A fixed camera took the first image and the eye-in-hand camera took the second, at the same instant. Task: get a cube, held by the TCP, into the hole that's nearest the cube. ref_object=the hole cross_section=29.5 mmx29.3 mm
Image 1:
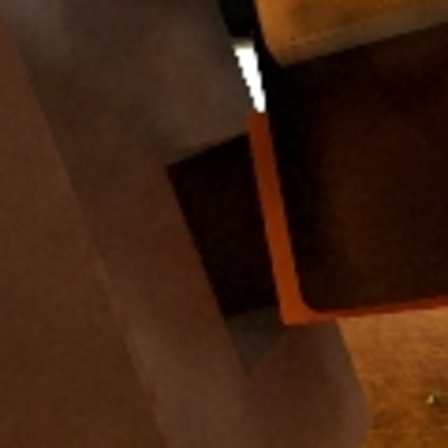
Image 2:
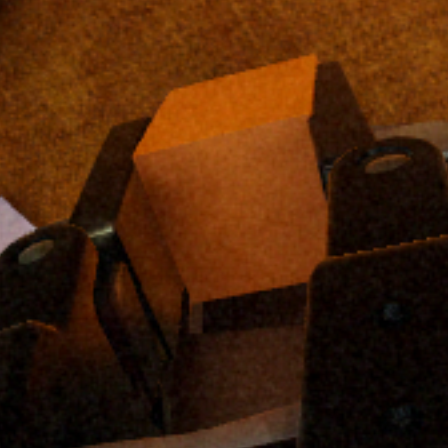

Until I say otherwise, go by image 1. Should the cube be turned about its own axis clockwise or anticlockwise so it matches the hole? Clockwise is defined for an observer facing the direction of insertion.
Anticlockwise
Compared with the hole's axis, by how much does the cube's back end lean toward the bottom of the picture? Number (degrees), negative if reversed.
8
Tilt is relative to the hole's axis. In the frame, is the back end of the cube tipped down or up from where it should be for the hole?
down
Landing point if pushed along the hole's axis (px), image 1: (242, 225)
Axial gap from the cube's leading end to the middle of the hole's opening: 0.006 m
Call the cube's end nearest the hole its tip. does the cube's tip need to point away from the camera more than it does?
yes
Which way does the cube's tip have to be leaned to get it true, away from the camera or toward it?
Away
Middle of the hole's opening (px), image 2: (277, 262)
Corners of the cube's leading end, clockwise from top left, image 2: (215, 219), (352, 189), (356, 273), (192, 304)
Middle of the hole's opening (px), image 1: (247, 237)
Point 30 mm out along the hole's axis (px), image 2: (265, 105)
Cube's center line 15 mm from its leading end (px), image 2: (250, 161)
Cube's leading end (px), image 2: (278, 243)
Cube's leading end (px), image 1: (278, 213)
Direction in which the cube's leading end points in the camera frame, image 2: [0.25, 0.85, 0.47]
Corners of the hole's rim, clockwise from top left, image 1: (159, 154), (249, 131), (311, 297), (246, 378)
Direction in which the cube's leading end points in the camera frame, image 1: [-0.93, 0.16, 0.33]
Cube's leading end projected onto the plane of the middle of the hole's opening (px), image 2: (280, 269)
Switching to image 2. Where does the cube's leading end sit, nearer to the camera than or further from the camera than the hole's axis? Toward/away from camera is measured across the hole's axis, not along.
Nearer
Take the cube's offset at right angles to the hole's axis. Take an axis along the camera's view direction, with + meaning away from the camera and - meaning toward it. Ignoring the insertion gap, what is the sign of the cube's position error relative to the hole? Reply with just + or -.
-
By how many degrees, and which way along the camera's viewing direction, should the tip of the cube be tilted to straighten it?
10° away from the camera
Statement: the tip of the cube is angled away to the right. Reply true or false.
true
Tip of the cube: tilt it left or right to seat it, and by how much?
Left by 12°
